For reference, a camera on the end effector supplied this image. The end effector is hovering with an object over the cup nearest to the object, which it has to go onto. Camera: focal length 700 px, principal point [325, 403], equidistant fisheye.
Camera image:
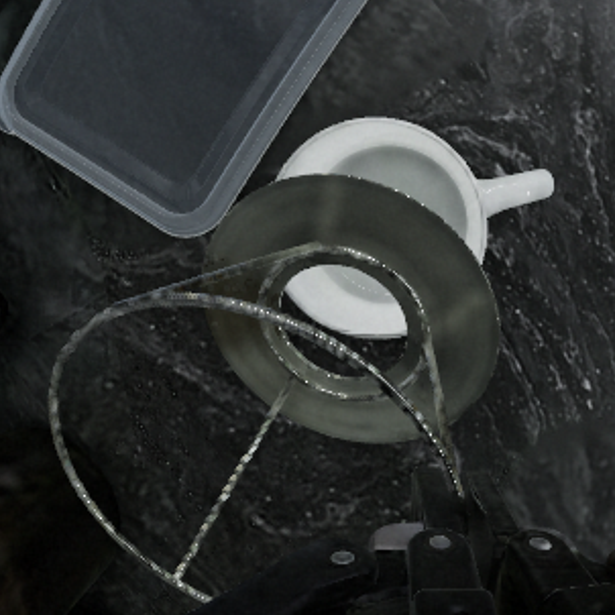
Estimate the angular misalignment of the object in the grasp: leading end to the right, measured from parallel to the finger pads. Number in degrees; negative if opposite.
+18

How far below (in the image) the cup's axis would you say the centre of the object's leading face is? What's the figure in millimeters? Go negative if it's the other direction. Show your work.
Leading end at [342, 322], cup at [374, 228]
Gap along the axis ≈ 27.3 mm
Pushed straight on, it lands at [352, 309]
Its miss has a component of 81.6 px toward the bottom of the picture
Scale that way ≈ 2.82 px/mm
Offset = 81.6 / 2.82 = 28.9 mm
So: +28.9

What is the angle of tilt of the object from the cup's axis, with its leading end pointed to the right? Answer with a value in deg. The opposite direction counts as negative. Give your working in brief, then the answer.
Leading end at [342, 322]
50 mm back along its center line: [284, 420]
If it were straight, that would be at [318, 355]
The difference has a component of 38.3 px to the left
At about 3.84 px/mm, that's 38.3 / 3.84 = 10.0 mm
Its tail end leans asin(10.0 / 50) = 12° that way, so its leading end points to the right
So: +12

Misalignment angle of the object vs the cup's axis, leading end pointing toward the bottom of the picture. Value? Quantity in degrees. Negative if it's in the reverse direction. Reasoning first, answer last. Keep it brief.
Leading end at [342, 322]
50 mm back along its center line: [284, 420]
If it were straight, that would be at [318, 355]
The difference has a component of 71.8 px toward the bottom of the picture
At about 3.77 px/mm, that's 71.8 / 3.77 = 19.0 mm
Its tail end leans asin(19.0 / 50) = 22° that way, so its leading end points toward the top of the picture
So: -22

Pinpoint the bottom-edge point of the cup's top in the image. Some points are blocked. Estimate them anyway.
[373, 340]

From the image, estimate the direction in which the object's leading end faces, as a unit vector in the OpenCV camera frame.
[0.33, -0.61, 0.72]

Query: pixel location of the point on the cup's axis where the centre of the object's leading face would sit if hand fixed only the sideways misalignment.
[367, 231]
